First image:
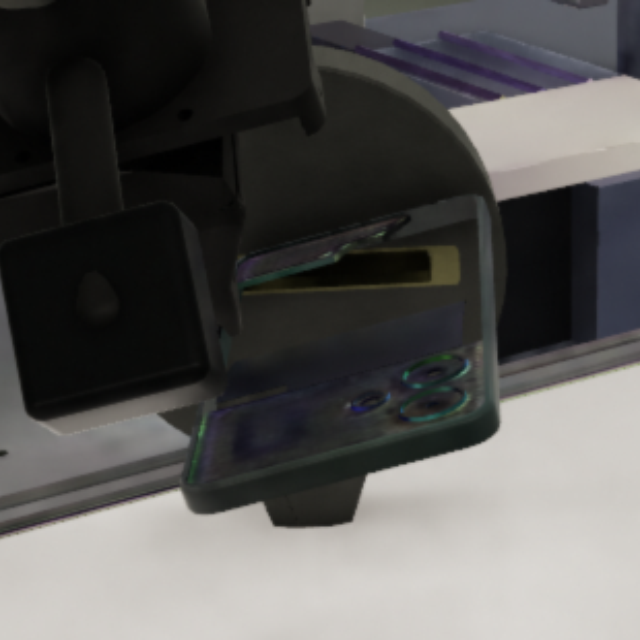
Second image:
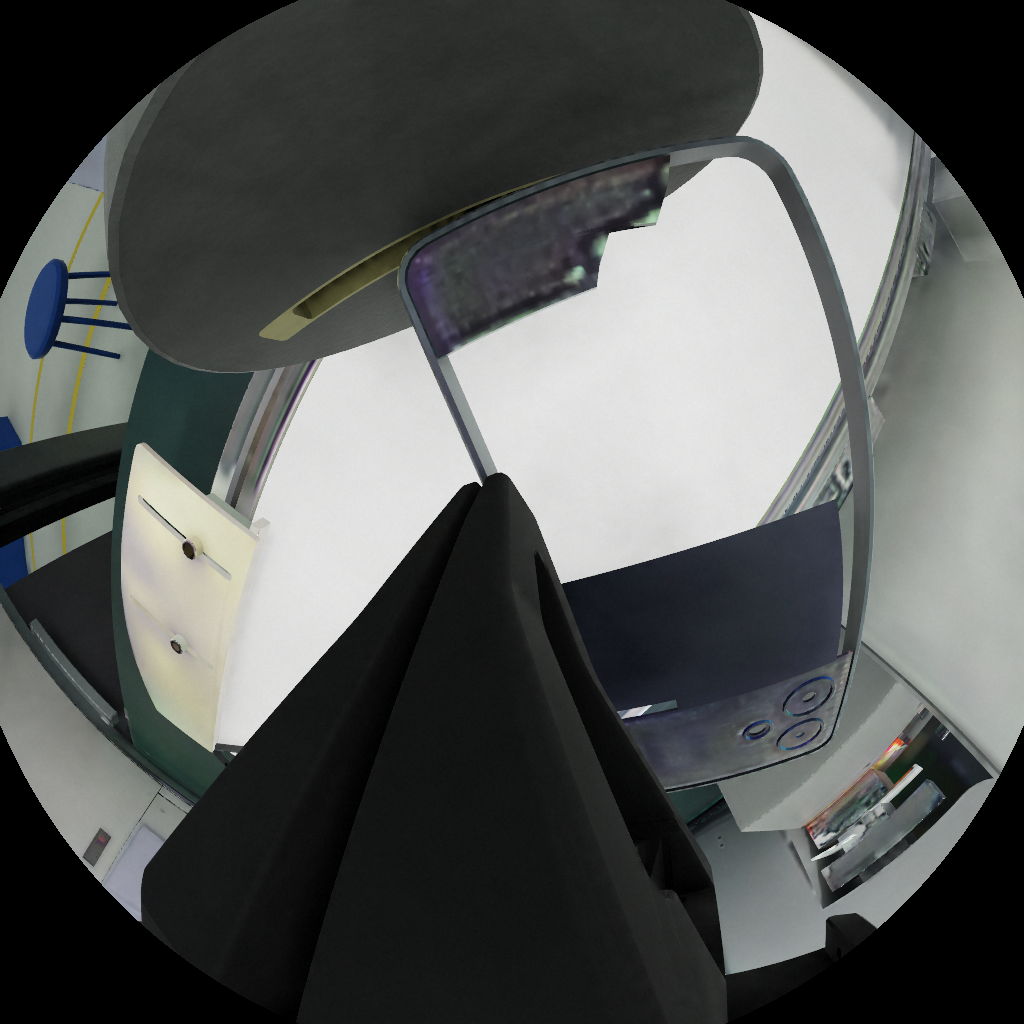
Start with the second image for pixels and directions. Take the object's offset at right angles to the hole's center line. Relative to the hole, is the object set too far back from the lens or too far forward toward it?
Too far forward toward the lens, 6 mm.
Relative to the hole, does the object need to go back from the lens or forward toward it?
Back from the lens, 6 mm.
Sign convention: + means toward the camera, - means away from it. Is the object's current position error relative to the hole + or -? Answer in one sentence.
The error is +.
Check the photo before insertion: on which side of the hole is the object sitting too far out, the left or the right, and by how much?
The right, 22 mm
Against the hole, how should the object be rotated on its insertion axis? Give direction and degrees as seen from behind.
Clockwise 14°
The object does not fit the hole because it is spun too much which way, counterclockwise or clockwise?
counterclockwise
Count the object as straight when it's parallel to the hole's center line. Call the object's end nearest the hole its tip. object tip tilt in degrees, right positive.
3
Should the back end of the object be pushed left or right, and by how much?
Right, 3°
